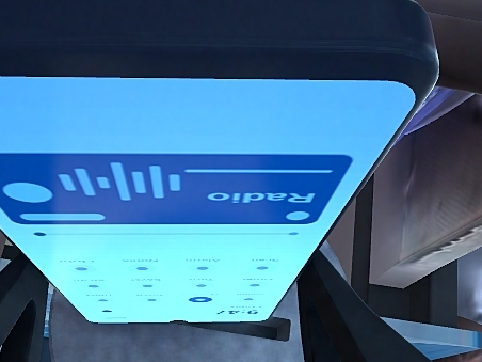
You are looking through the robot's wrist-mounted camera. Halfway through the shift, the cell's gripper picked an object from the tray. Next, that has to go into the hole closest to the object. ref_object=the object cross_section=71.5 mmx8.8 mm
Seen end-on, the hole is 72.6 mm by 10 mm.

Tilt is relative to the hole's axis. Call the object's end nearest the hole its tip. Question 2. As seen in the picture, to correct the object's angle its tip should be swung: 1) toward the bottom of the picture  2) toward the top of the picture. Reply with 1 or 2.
2

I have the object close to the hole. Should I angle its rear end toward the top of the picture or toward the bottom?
Bottom

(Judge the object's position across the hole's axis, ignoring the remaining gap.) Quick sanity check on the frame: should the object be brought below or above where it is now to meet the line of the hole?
Above

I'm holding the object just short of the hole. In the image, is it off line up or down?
down

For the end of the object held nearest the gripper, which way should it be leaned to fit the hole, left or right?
right

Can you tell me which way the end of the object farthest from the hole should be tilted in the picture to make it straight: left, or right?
Right

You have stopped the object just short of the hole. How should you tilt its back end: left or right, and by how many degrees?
Right, 5°

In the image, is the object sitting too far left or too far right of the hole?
Left

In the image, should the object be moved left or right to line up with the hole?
Right

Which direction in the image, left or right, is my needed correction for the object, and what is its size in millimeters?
Right, 13.3 mm

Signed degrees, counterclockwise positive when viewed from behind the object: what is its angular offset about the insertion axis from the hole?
+9

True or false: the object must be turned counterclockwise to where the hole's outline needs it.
False

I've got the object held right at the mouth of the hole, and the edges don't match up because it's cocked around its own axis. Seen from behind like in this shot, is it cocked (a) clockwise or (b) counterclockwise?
b
